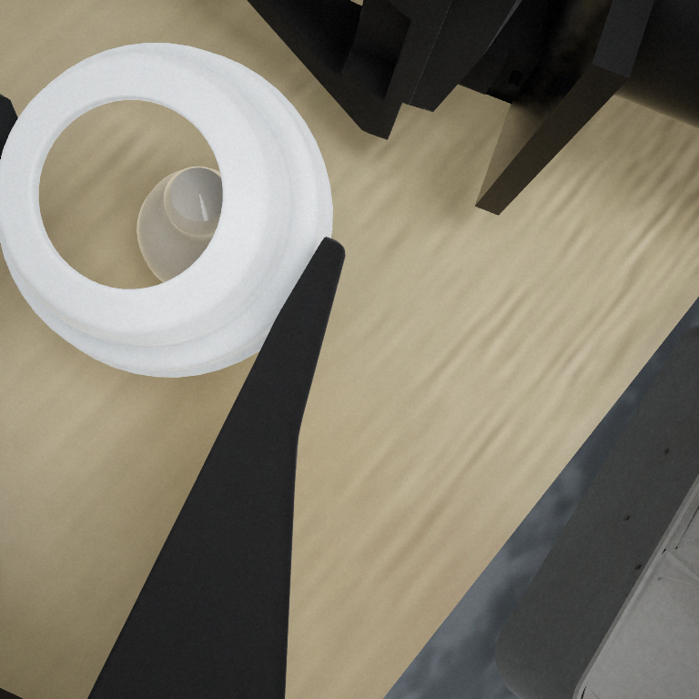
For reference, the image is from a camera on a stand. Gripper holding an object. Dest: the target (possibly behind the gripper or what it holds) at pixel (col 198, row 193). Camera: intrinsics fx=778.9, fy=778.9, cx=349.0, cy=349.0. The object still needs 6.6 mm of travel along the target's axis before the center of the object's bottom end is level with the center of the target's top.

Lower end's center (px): [173, 216]
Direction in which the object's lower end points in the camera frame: [0.03, -0.05, 1.00]
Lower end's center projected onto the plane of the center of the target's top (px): [175, 227]
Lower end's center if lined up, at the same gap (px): [198, 180]
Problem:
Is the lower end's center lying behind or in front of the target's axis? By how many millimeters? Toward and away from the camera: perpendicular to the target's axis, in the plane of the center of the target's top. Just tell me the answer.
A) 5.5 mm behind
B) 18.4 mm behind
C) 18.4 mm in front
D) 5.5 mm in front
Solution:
D
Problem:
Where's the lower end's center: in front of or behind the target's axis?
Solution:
In front
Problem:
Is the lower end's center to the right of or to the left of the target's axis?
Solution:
Left
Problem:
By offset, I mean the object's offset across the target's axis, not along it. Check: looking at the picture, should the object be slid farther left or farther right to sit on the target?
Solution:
Farther right
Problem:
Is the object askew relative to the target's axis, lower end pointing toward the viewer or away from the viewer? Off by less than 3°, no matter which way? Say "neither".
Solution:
Away
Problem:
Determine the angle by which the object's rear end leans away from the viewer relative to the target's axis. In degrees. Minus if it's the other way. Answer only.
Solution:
-7.8
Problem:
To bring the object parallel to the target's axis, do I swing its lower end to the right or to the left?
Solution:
Left
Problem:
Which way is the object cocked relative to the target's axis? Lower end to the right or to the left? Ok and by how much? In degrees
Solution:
Right, 12.4°
